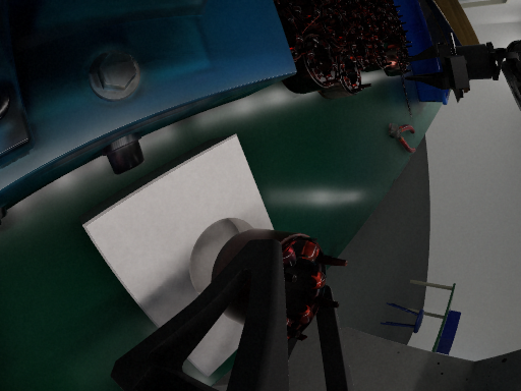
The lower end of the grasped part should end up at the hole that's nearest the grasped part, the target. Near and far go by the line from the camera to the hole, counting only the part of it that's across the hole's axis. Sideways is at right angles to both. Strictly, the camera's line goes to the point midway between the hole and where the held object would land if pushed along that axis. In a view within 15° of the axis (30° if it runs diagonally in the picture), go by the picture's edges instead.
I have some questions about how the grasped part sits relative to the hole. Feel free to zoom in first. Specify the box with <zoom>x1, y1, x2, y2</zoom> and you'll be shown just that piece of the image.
<zoom>140, 121, 410, 391</zoom>
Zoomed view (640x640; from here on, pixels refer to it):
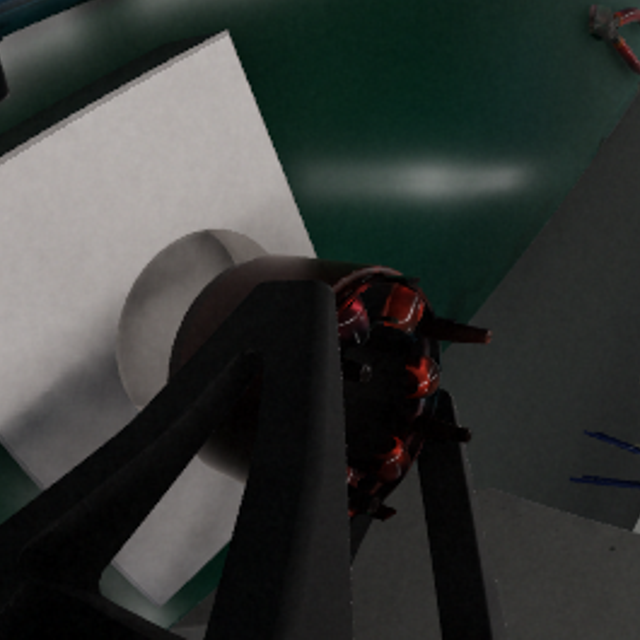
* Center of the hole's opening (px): (210, 333)
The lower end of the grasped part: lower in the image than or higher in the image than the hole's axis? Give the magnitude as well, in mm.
Lower, 3 mm
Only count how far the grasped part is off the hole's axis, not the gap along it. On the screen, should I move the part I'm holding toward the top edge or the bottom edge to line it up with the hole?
top
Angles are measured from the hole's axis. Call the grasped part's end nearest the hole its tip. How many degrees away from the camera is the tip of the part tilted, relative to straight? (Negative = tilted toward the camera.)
-2°
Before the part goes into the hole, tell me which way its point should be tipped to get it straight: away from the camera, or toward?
Away
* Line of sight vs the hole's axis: 40 degrees
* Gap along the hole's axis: 17 mm
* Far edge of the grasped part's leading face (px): (315, 387)
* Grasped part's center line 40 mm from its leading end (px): (413, 407)
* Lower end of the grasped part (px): (253, 364)
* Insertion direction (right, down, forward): [-0.68, -0.05, 0.73]
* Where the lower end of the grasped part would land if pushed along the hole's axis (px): (206, 344)
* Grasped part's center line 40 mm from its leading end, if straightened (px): (404, 421)
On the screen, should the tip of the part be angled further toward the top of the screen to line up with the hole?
Yes
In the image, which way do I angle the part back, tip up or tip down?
Tip up
